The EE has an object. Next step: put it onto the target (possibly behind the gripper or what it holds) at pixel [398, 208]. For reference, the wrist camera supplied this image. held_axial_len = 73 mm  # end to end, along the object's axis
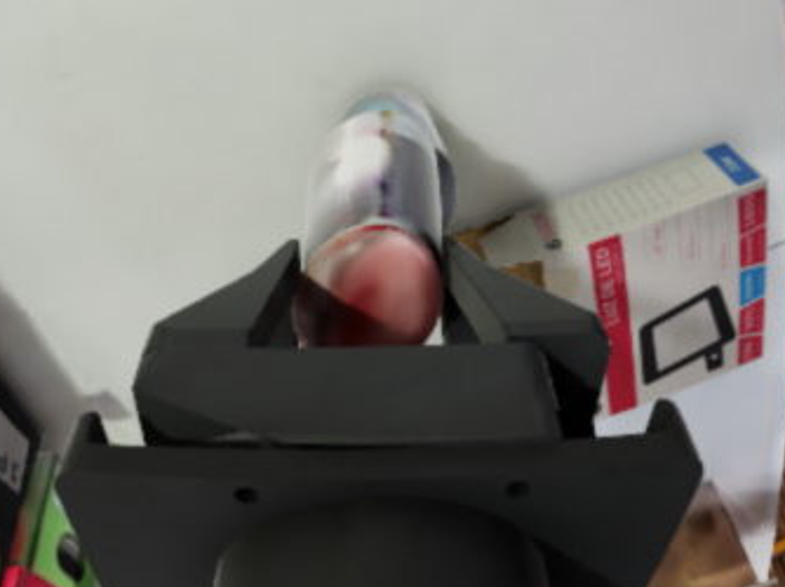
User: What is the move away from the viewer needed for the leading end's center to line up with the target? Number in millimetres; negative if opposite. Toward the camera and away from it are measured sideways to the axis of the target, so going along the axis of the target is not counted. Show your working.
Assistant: Leading end at (372, 181), target at (398, 208)
Gap along the axis ≈ 3.0 mm
Pushed straight on, it lands at (371, 176)
Its miss has a component of 37.0 px toward the viewer
Scale that way ≈ 2.64 px/mm
Offset = 37.0 / 2.64 = 14.0 mm
Answer: 14.0

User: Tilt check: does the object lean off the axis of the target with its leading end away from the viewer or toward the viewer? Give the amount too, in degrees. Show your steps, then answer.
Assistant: Leading end at (372, 181)
50 mm back along its center line: (372, 269)
If it were straight, that would be at (392, 273)
The difference has a component of 7.6 px toward the viewer
At about 3.08 px/mm, that's 7.6 / 3.08 = 2.5 mm
Its tail end leans asin(2.5 / 50) = 3° that way, so its leading end points away from the viewer
Answer: 3° away

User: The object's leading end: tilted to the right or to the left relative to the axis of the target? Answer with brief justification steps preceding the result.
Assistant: Leading end at (372, 181)
50 mm back along its center line: (372, 269)
If it were straight, that would be at (392, 273)
The difference has a component of 18.0 px to the left
At about 3.83 px/mm, that's 18.0 / 3.83 = 4.7 mm
Its tail end leans asin(4.7 / 50) = 5° that way, so its leading end points to the right
Answer: right
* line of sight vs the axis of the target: 32°
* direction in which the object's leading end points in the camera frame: [0.07, -0.46, 0.88]
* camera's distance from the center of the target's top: 25.1 cm
